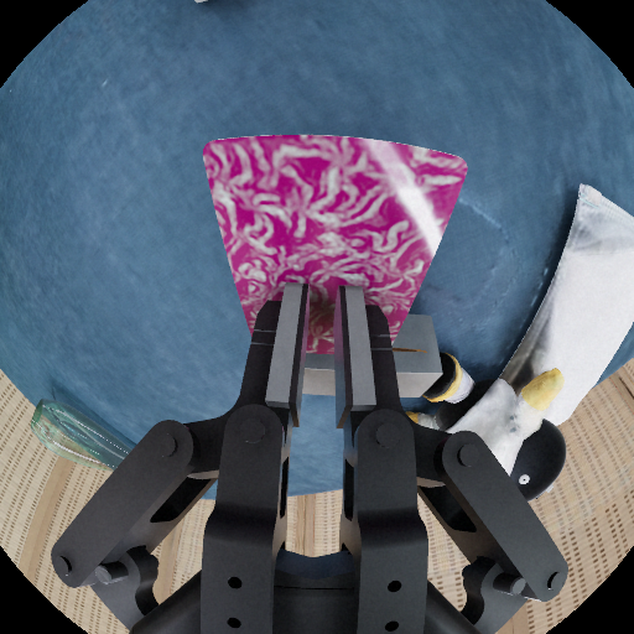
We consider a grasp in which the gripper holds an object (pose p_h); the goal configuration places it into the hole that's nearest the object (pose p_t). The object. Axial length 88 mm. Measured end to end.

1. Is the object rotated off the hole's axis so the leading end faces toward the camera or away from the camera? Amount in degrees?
0°
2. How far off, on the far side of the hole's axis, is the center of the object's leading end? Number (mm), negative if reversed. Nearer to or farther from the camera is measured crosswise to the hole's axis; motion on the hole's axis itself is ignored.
-22
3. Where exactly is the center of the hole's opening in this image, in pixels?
[366, 348]
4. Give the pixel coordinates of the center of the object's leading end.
[320, 354]
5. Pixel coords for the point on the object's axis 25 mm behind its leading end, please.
[323, 321]
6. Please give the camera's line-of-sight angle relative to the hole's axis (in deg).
32
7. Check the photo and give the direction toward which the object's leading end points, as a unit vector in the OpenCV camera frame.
[-0.03, 0.58, 0.81]
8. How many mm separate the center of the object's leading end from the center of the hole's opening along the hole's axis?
23 mm
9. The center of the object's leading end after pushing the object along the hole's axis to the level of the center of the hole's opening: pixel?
[319, 375]
